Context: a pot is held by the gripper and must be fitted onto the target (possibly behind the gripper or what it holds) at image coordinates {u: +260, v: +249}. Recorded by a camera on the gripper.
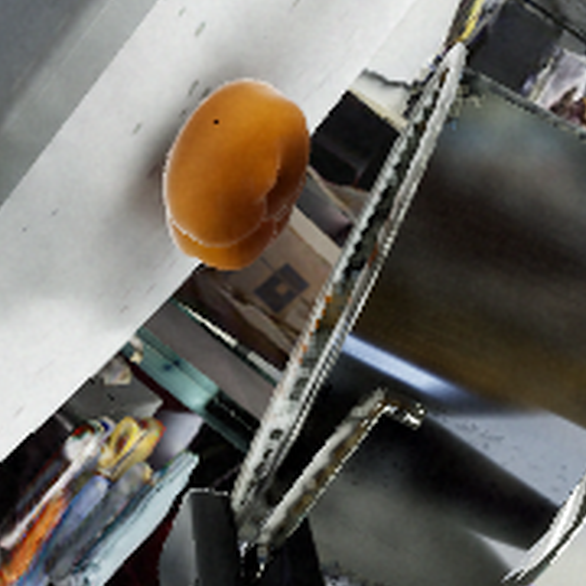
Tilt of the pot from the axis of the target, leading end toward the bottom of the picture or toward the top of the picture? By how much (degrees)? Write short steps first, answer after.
Leading end at [328, 301]
50 mm back along its center line: [515, 388]
If it were straight, that would be at [494, 430]
The difference has a component of 46.6 px toward the top of the picture
At about 4.2 px/mm, that's 46.6 / 4.2 = 11.1 mm
Its rear end leans asin(11.1 / 50) = 13° that way, so its leading end points toward the bottom of the picture
Final answer: 13° down
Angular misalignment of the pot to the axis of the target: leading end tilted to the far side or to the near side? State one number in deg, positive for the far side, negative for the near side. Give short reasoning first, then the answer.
If it were straight, the pot would be seen about 86° from end-on
It's seen about 93° from end-on
Its rear end leans 93 - 86 = 7° to the far side, so its leading end points to the near side
Final answer: -7
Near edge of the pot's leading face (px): [348, 303]
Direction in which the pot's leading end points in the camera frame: [-0.90, -0.43, 0.03]
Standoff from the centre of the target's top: 19.8 mm
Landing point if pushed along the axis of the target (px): [265, 251]
